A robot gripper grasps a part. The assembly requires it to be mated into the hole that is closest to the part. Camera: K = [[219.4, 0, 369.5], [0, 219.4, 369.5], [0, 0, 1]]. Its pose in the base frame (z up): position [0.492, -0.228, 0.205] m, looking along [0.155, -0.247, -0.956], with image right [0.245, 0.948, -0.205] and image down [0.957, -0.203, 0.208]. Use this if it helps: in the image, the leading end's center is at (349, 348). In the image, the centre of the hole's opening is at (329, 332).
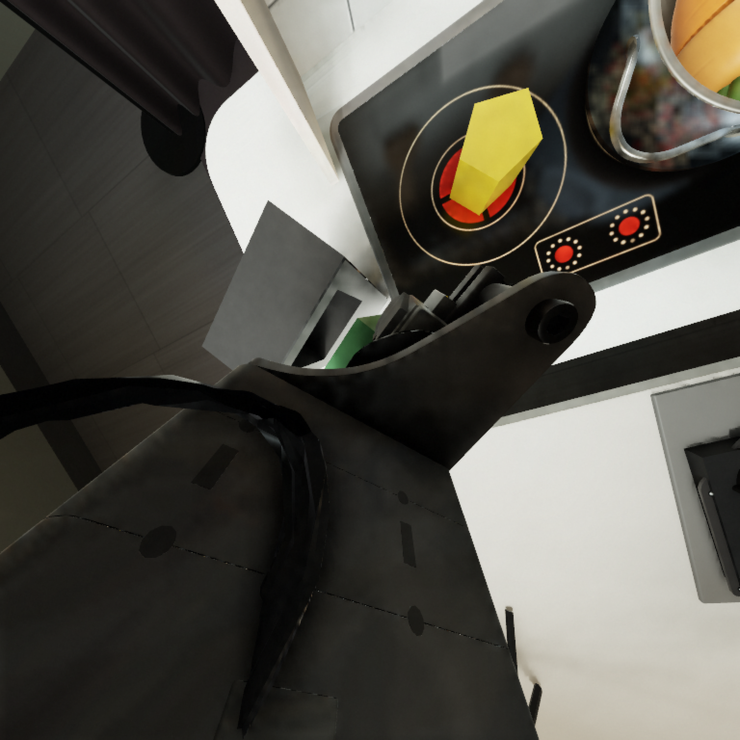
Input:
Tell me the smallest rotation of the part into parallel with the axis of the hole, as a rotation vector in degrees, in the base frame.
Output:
[-1, 1, 1]
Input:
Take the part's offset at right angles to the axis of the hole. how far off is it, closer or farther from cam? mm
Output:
closer, 3.8 mm
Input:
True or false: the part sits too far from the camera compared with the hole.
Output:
False
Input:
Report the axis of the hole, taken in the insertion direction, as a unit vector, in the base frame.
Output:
[-0.77, -0.64, 0.00]
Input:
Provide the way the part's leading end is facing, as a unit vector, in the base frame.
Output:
[-0.78, -0.62, -0.03]
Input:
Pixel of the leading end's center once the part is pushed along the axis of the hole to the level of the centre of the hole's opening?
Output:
(326, 331)
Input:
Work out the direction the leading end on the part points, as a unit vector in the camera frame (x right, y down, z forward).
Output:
[-0.78, -0.63, 0.06]
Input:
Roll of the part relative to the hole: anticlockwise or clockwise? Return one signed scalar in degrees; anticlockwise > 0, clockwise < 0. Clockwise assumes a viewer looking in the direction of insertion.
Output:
7
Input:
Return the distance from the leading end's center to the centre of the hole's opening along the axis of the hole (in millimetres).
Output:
13.2 mm
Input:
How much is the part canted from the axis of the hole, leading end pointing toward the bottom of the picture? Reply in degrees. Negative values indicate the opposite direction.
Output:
-2
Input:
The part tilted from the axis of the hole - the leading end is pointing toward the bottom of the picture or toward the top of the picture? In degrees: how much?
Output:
Up, 2 deg
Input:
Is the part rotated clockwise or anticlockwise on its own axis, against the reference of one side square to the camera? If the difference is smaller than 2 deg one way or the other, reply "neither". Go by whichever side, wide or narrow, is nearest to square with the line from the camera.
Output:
Anticlockwise
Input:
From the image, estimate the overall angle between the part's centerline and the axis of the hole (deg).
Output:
2 deg
